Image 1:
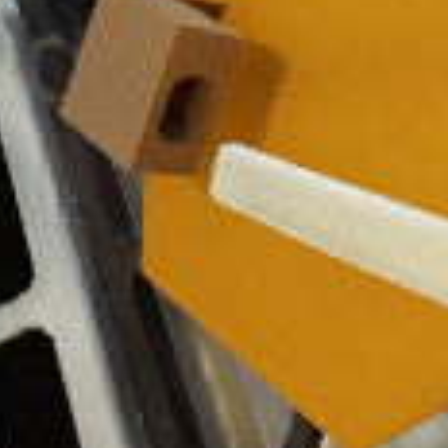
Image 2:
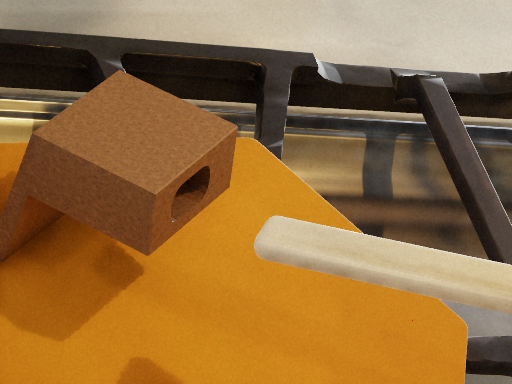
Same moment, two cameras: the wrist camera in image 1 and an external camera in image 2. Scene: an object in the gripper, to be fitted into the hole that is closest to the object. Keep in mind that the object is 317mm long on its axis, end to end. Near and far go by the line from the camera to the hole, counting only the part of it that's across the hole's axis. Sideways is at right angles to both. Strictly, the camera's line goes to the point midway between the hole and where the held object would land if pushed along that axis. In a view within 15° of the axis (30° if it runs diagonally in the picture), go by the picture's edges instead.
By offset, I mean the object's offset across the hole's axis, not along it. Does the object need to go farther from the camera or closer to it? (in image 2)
Farther from the camera, by 7 mm.

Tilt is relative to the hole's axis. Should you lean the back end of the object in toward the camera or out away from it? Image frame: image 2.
toward

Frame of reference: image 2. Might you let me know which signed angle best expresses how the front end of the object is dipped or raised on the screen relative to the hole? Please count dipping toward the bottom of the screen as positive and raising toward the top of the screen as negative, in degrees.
+13°

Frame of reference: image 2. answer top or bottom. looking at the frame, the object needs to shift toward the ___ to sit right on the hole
top
